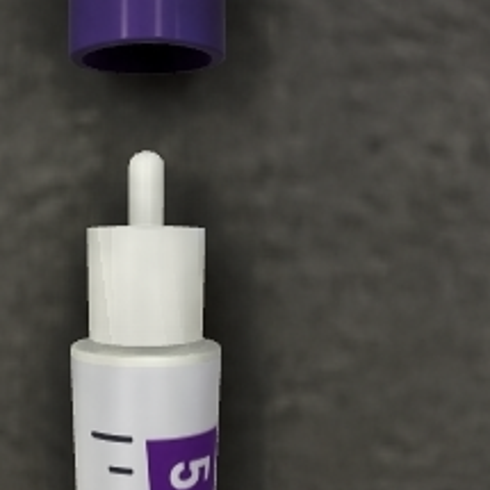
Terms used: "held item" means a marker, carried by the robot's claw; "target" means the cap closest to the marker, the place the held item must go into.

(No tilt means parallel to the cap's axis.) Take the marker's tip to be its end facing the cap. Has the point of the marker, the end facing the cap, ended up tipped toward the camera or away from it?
Away from it
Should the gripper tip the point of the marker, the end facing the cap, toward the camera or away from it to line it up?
Toward the camera
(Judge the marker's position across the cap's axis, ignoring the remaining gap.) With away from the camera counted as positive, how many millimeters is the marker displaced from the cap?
-2 mm
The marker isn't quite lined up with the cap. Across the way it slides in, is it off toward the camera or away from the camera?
toward
